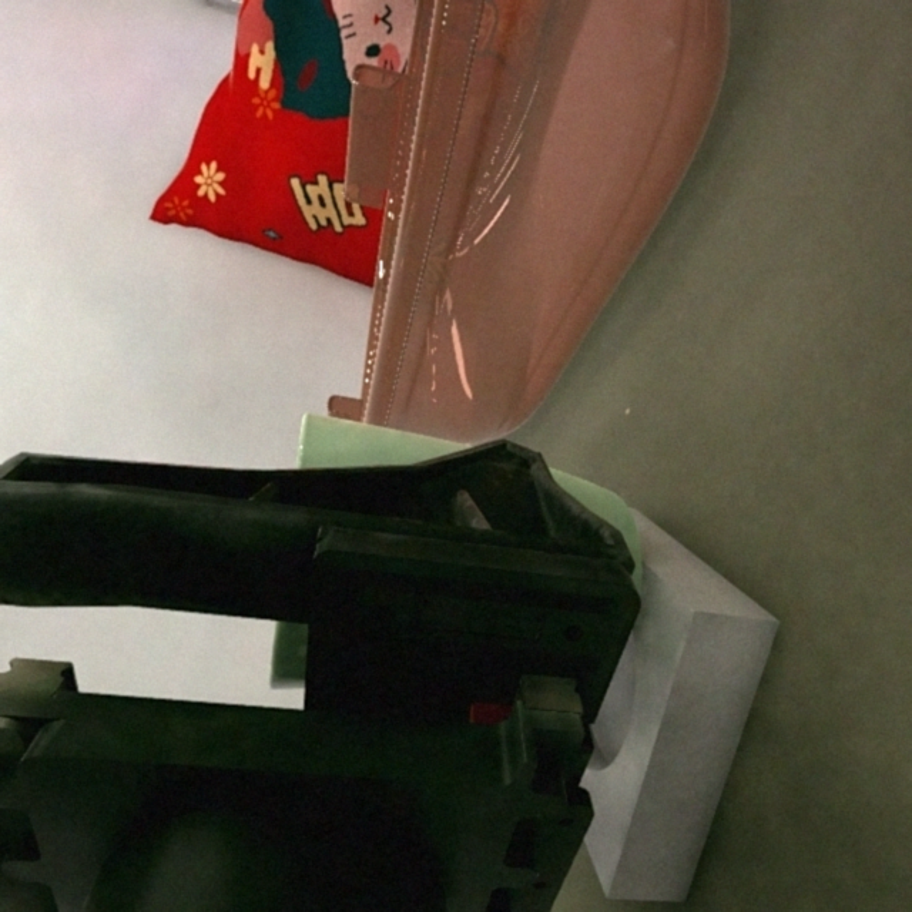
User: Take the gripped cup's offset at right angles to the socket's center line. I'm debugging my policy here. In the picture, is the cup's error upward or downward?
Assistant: Upward
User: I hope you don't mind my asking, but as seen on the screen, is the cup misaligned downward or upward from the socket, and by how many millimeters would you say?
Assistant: Upward, 31.5 mm
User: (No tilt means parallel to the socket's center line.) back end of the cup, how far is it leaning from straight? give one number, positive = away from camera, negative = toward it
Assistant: -4°
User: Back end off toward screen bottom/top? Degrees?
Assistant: Toward screen bottom, 3°
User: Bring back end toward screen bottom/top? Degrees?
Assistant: Toward screen top, 3°
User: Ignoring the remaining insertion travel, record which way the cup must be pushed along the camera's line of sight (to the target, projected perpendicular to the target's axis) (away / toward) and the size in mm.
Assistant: Away, 8.3 mm
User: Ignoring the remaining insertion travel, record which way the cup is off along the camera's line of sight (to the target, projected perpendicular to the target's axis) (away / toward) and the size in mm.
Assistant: Toward, 8.3 mm
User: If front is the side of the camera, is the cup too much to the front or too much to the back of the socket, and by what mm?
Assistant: Too much to the front, 8.3 mm.
